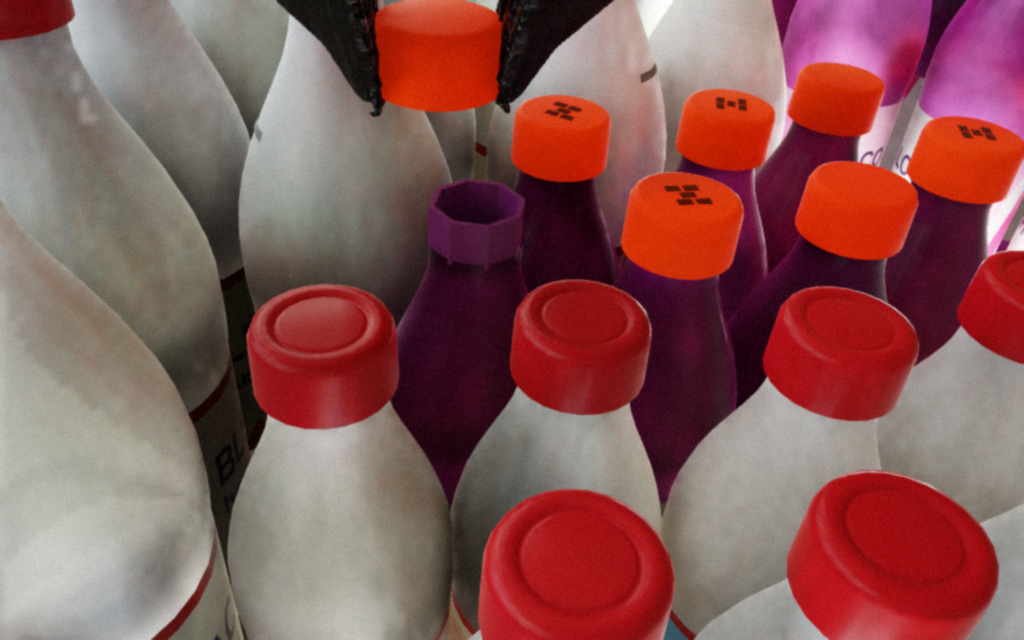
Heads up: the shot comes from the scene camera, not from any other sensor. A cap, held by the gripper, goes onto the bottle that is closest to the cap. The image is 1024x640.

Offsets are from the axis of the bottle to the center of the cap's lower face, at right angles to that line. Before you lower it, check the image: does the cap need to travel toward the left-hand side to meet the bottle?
No
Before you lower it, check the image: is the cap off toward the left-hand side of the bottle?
Yes
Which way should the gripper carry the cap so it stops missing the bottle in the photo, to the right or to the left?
It should carry it to the right.
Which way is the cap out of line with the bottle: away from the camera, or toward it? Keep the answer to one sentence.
It is out of line away from the camera.
